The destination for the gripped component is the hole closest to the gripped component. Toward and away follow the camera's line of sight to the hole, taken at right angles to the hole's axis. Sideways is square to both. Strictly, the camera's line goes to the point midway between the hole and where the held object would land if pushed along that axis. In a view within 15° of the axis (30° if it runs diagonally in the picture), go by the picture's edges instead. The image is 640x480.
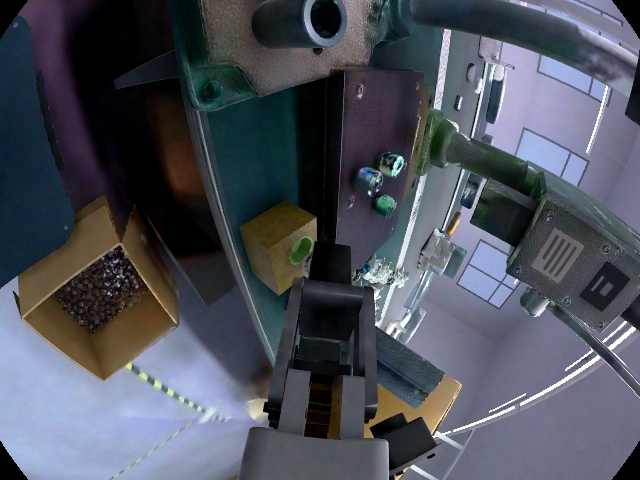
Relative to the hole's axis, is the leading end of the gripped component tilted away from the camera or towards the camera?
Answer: Towards

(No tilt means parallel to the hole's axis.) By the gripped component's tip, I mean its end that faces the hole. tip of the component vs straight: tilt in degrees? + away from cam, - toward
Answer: -4.0°

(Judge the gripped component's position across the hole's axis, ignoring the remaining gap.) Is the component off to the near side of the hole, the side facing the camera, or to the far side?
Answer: near

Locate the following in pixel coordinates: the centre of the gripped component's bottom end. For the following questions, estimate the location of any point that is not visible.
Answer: (306, 260)

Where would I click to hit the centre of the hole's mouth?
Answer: (301, 250)

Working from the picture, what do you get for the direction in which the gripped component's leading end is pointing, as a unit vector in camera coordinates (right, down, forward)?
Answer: [-0.78, -0.45, 0.44]

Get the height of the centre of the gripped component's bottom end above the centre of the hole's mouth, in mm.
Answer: 10.2

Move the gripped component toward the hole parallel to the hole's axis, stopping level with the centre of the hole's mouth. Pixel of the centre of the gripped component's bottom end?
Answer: (296, 253)
